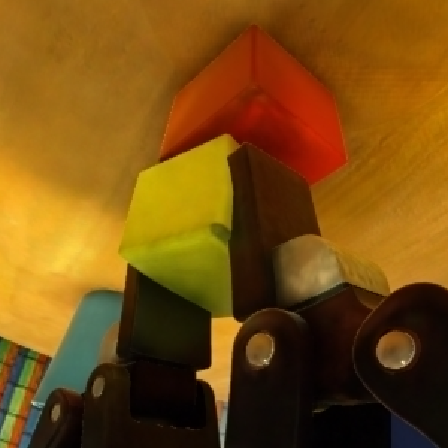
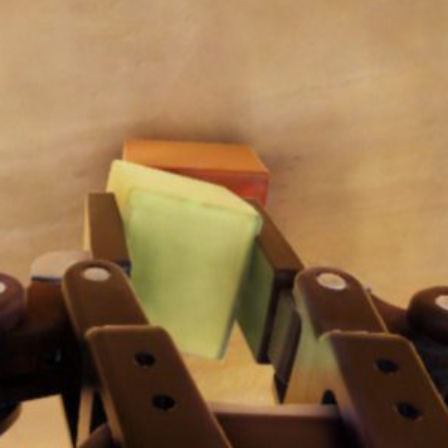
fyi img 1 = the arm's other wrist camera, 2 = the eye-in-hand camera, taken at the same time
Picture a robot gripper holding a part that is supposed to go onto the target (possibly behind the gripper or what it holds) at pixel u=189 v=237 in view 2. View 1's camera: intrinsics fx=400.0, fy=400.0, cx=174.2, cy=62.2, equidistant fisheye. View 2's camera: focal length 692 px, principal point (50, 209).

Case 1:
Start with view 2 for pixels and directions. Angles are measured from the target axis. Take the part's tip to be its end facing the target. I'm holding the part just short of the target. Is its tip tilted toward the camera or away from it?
Away from the camera.

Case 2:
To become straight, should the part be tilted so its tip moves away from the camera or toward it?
It should be tilted so its tip moves toward the camera.

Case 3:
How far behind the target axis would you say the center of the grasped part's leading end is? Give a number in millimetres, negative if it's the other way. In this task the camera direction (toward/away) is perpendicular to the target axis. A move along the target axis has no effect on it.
-5.1

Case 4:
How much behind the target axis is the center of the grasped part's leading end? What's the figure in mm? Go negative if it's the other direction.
-5.1

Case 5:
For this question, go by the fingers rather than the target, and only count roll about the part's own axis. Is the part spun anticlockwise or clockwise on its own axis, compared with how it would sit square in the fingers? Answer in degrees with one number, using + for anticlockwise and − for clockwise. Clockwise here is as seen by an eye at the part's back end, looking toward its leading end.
-8.5

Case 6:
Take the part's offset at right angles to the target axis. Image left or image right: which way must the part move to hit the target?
Image right

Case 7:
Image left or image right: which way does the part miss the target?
Image left

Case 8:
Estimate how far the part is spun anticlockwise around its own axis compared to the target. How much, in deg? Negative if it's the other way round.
-8.7

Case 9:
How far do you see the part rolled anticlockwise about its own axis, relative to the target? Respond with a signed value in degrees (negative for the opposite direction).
-8.7
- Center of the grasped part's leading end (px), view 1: (221, 192)
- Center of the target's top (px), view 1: (253, 165)
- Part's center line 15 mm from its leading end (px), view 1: (211, 237)
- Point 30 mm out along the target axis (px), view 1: (251, 267)
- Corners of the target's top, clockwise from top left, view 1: (154, 163), (254, 82), (352, 162), (251, 222)
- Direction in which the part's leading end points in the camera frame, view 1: [0.23, -0.49, 0.84]
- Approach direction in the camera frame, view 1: [0.15, -0.54, 0.83]
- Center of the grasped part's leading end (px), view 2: (155, 234)
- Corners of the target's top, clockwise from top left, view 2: (123, 164), (272, 172), (252, 305), (113, 296)
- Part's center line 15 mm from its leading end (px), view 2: (159, 252)
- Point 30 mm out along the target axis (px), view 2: (206, 287)
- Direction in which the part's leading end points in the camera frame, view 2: [0.08, -0.25, 0.97]
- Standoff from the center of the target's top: 4.9 mm
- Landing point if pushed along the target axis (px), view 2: (153, 227)
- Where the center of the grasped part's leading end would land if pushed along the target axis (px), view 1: (222, 178)

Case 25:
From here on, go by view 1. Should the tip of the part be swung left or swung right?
It should be swung left.
